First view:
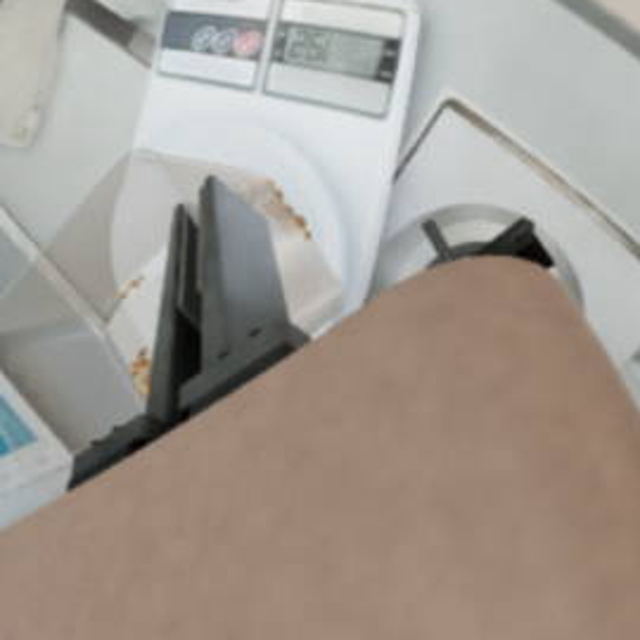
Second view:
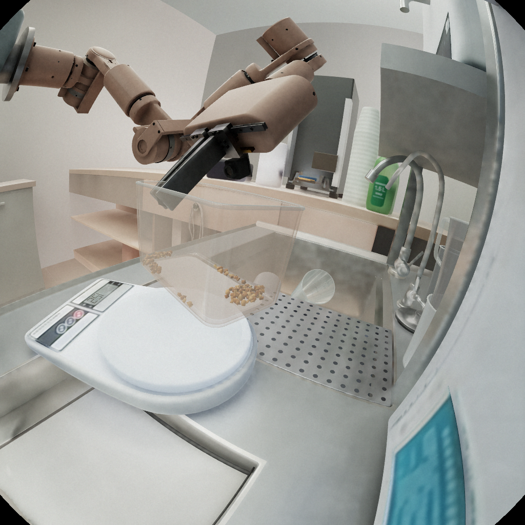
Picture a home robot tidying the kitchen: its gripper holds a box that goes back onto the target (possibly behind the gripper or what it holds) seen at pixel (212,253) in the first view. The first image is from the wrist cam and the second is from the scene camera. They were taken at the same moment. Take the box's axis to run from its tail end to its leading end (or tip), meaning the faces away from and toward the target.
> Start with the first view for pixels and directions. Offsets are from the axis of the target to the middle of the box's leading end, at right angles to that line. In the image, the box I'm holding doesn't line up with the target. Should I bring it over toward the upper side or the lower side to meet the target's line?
upper
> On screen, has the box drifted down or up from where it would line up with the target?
Down
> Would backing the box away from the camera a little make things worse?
No
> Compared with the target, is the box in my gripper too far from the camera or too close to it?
It's too close to the camera.
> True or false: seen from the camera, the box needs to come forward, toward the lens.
False
